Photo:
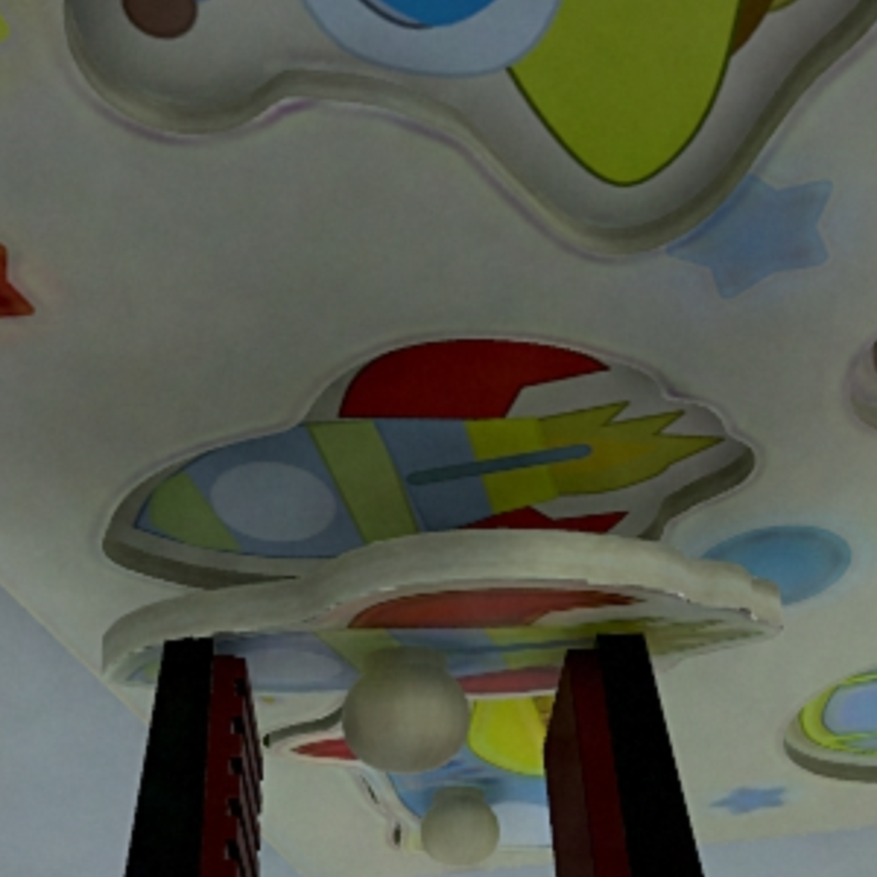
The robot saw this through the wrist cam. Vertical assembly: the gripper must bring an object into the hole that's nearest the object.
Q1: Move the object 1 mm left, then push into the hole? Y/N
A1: No. Tilt the object's tail end 14° towards the camera, pivoting on its leading end. Then make that move, and push it straight in.
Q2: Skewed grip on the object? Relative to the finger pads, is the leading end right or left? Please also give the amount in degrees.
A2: 0°
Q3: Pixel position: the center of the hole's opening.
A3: x=423, y=503
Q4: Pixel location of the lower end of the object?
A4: x=433, y=611
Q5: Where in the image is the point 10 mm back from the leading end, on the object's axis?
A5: x=435, y=706
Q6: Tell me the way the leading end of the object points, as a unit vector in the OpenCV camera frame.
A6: [-0.03, -0.97, 0.26]
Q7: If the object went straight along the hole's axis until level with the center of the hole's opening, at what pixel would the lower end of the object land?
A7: x=428, y=503
